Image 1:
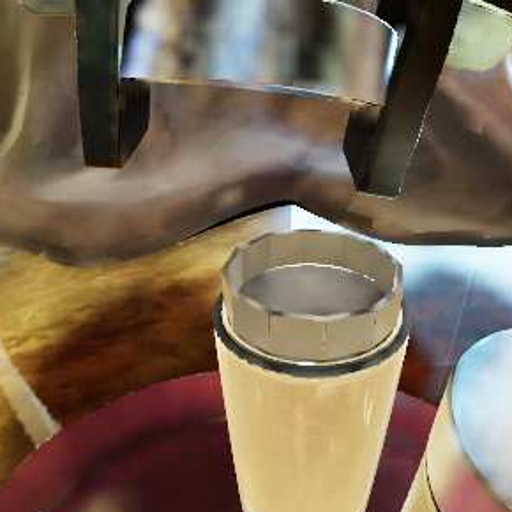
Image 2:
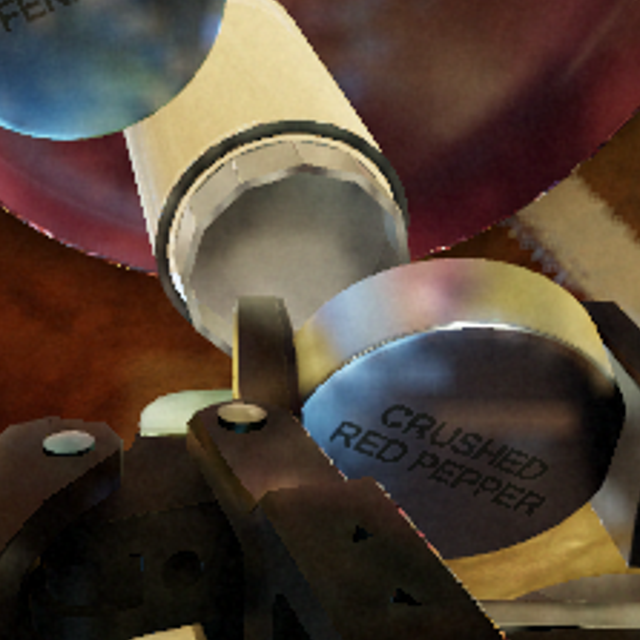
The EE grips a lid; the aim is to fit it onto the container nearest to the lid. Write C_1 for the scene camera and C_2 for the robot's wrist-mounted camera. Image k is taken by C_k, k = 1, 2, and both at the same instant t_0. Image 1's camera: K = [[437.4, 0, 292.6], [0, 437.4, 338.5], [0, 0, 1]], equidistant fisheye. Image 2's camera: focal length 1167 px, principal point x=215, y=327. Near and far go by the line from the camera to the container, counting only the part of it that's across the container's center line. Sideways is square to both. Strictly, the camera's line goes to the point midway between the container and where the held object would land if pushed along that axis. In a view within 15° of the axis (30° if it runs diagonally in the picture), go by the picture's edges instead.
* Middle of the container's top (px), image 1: x=314, y=266
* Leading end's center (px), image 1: x=252, y=87
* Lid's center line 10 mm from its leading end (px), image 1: x=261, y=30
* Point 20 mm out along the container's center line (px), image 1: x=317, y=171
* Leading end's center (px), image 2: x=437, y=386
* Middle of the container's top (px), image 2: x=296, y=272
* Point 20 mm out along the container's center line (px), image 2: x=326, y=340
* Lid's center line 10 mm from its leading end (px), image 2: x=449, y=440
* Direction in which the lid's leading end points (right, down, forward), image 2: [-0.01, -0.65, 0.76]
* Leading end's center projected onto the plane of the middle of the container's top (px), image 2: x=365, y=255
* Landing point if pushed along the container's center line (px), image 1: x=259, y=273
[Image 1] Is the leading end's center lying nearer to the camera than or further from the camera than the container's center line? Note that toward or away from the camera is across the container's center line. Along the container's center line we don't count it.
Nearer
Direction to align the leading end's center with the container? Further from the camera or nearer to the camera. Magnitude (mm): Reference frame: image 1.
Further, 3 mm
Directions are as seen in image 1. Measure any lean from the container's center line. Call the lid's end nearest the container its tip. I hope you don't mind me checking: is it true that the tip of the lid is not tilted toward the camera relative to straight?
No
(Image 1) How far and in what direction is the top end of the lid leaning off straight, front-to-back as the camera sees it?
7.8° away from the camera
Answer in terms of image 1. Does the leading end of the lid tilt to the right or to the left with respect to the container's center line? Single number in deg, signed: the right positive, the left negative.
-8.2
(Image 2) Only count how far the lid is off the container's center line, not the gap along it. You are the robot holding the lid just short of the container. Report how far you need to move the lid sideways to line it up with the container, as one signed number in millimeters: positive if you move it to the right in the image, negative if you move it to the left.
-11 mm
